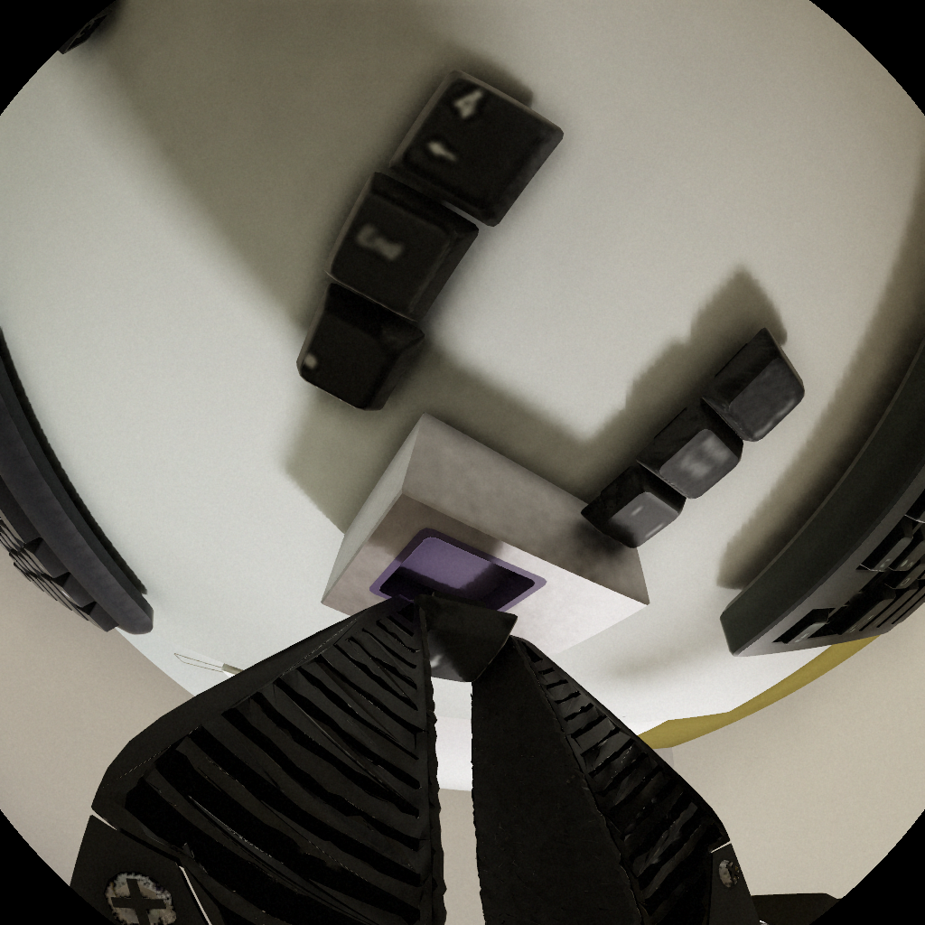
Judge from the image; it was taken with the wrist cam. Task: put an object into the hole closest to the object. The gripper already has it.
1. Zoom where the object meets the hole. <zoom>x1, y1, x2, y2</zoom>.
<zoom>350, 490, 610, 750</zoom>
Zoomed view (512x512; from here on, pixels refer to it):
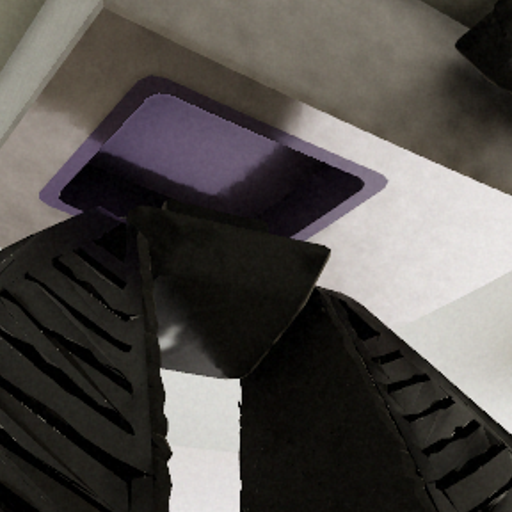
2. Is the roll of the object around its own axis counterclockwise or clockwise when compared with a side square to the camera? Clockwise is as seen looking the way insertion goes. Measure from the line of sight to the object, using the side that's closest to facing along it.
clockwise
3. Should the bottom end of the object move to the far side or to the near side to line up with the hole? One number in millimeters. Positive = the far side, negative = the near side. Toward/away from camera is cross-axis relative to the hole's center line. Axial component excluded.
1.7
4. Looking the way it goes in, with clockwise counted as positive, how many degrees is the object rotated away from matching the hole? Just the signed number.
-10.6
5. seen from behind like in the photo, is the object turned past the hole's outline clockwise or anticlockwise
anticlockwise
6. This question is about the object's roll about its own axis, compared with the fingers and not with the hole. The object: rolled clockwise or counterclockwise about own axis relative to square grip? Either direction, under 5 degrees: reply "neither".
counterclockwise
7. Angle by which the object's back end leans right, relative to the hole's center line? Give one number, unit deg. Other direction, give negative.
6.2
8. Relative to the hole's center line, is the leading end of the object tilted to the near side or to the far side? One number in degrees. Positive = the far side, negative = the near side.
12.4
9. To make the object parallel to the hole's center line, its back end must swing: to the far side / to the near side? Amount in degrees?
far side, 12.4 degrees
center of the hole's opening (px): (204, 194)
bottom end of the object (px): (199, 244)
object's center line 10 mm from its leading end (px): (202, 330)
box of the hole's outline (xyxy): [53, 88, 371, 270]
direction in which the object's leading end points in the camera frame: [-0.04, -0.46, 0.89]
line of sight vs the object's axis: 49.4 degrees
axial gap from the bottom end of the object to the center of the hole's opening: 6.8 mm
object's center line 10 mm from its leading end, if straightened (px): (187, 341)
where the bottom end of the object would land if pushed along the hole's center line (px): (206, 185)
